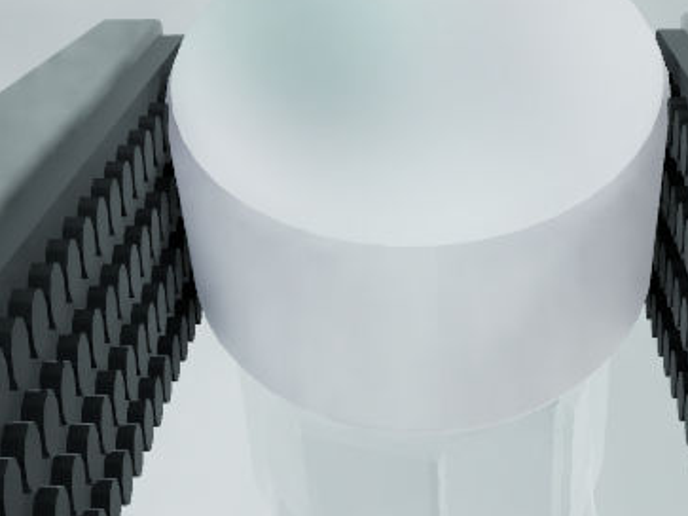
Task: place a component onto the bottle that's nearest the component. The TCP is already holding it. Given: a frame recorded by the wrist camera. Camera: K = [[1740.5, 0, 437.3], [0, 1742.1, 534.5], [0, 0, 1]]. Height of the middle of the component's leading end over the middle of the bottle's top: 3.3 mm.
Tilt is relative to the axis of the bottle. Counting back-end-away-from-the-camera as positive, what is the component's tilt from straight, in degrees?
-7.0 degrees
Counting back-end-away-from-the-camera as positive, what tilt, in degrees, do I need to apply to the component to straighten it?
7.0 degrees
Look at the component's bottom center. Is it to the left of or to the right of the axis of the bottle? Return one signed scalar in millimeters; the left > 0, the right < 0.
0
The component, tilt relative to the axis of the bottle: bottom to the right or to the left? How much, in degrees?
0.0 degrees
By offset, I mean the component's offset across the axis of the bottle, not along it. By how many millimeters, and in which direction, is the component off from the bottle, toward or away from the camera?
3 mm away from the camera
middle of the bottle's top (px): [422, 331]
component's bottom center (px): [423, 272]
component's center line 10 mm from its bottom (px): [420, 169]
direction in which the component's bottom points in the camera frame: [0.01, 0.59, 0.81]
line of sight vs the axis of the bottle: 49.9 degrees
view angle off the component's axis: 44.8 degrees
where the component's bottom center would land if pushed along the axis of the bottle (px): [424, 307]
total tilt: 7.0 degrees
